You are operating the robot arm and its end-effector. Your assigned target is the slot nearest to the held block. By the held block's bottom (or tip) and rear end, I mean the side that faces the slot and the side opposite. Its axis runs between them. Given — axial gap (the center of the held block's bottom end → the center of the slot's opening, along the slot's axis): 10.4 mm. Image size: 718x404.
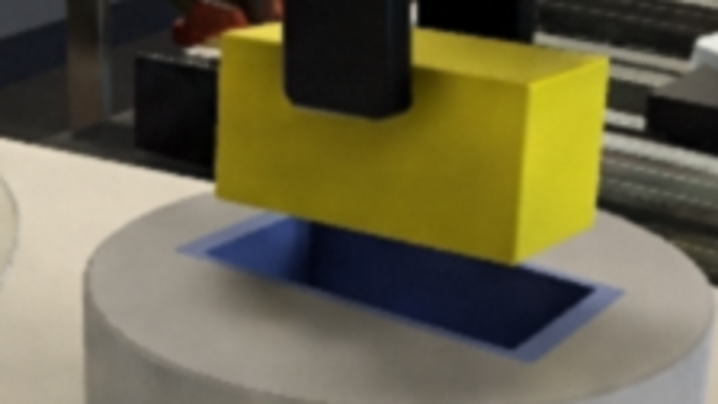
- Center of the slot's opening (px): (402, 272)
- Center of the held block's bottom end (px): (406, 214)
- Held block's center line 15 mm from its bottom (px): (409, 127)
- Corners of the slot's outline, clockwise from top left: (200, 252), (313, 206), (607, 291), (509, 350)
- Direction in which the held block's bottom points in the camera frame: [-0.05, 0.97, 0.25]
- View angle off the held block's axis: 75°
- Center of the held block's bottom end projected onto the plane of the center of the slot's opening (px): (403, 271)
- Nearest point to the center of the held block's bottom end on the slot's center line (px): (405, 214)
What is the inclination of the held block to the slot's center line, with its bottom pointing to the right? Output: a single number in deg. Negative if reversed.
1
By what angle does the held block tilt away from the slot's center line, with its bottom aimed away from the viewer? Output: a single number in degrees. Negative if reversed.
-5
